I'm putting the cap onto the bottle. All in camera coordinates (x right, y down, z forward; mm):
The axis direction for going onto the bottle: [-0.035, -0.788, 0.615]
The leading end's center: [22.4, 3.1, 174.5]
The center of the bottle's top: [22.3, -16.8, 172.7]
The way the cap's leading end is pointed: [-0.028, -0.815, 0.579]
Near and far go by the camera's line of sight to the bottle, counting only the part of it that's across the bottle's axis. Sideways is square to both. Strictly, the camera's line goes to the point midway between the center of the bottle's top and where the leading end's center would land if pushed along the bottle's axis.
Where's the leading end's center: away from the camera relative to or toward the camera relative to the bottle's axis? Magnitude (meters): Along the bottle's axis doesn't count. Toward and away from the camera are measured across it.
0.0134 m away
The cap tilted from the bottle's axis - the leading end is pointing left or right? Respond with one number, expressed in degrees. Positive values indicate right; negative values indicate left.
1
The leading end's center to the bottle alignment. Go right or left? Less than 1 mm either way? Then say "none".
Right
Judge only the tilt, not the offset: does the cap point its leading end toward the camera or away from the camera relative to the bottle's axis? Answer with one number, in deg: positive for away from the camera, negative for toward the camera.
-2
